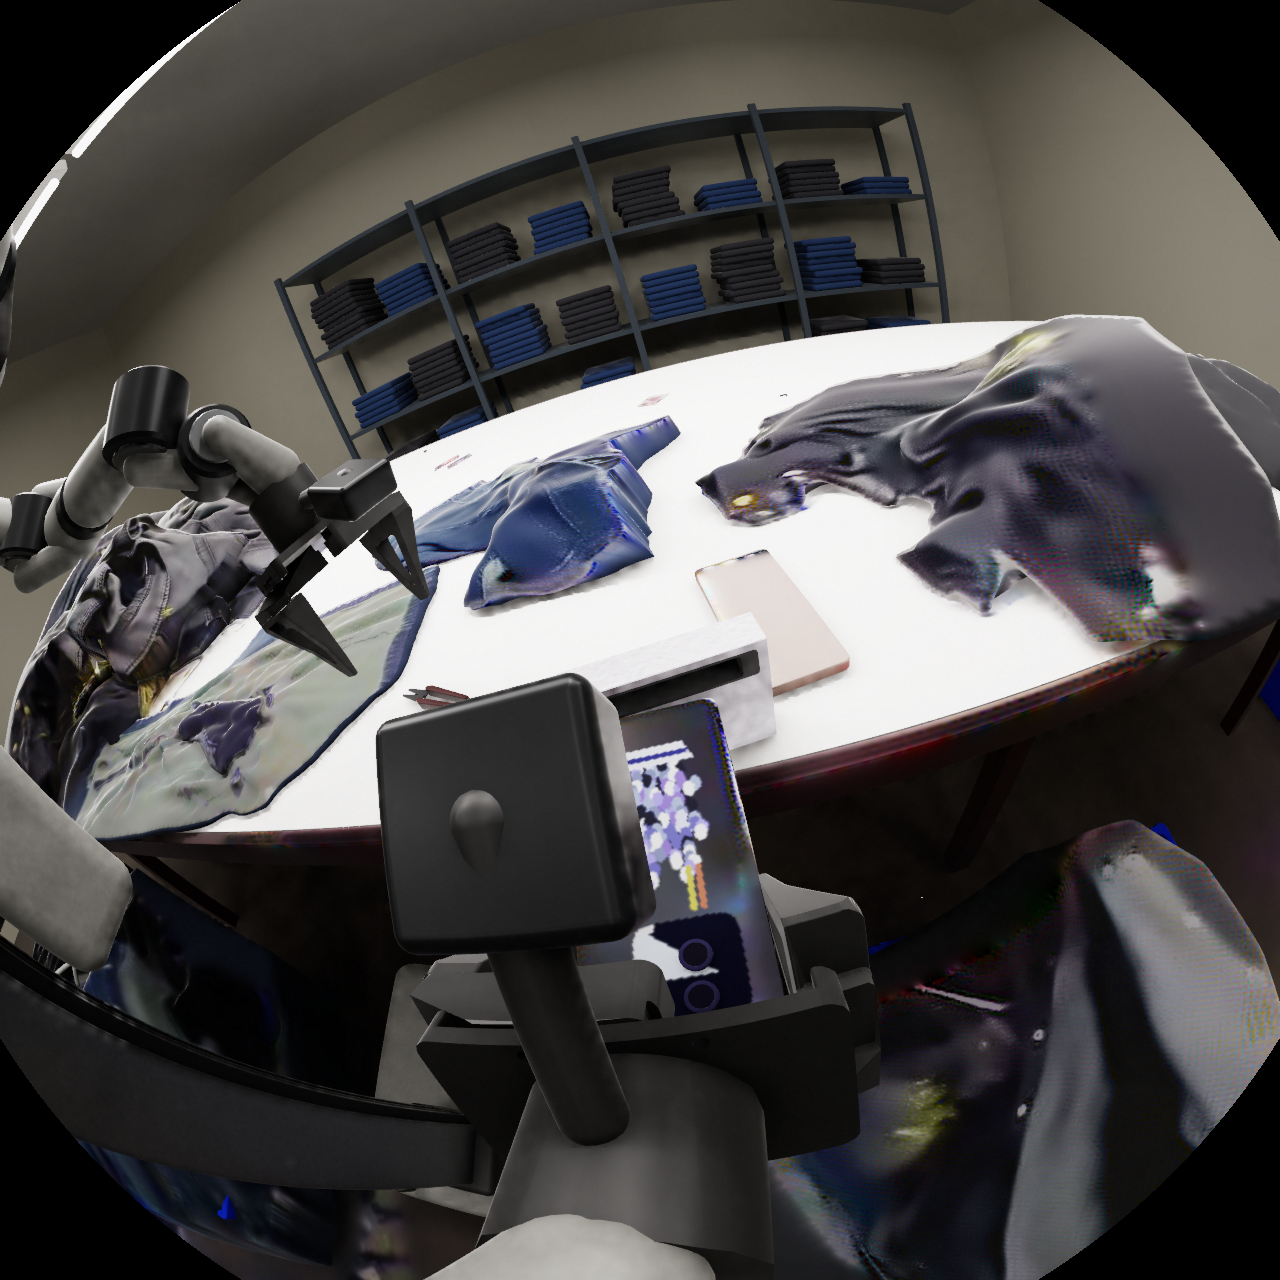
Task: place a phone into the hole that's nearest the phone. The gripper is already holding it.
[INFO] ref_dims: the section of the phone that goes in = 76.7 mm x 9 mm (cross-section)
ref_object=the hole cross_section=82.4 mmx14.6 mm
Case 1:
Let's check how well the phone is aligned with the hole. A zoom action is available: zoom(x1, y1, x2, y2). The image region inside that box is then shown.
zoom(350, 570, 870, 1090)
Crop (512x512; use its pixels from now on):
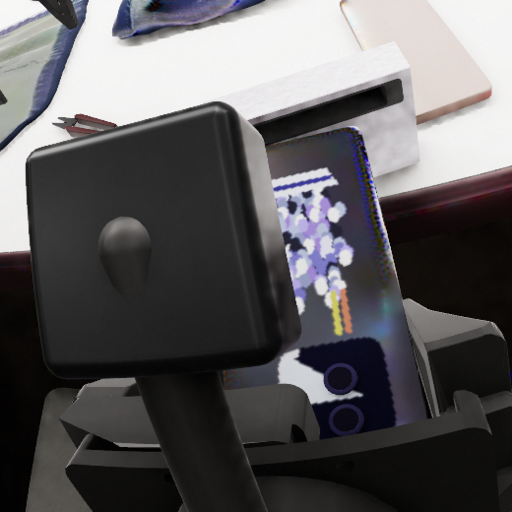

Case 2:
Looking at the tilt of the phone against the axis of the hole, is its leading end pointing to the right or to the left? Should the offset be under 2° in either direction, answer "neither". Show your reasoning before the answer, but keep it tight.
Leading end at x=290, y=144
50 mm back along its center line: x=299, y=224
If it were straight, that would be at x=310, y=219
The difference has a component of 11.4 px to the left
At about 2.15 px/mm, that's 11.4 / 2.15 = 5.3 mm
Its tail end leans asin(5.3 / 50) = 6° that way, so its leading end points to the right
=> right

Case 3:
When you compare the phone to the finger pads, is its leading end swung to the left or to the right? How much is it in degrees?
0°

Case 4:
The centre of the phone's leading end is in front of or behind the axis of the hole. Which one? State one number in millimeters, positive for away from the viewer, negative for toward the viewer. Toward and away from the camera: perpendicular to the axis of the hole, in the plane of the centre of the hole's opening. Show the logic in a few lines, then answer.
Leading end at x=290, y=144, hole at x=313, y=118
Gap along the axis ≈ 6.3 mm
Pushed straight in, it lands at x=288, y=136
Its miss has a component of 10.0 px away from the viewer
Scale that way ≈ 1.33 px/mm
Offset = 10.0 / 1.33 = 7.5 mm
=> 7.5

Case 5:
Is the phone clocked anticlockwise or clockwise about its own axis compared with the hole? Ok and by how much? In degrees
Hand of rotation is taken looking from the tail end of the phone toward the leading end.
0°

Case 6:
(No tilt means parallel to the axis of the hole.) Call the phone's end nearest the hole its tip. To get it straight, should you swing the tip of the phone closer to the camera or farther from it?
farther

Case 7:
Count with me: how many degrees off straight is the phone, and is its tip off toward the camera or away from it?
2 degrees, toward the camera.
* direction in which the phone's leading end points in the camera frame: [-0.08, -0.65, 0.76]
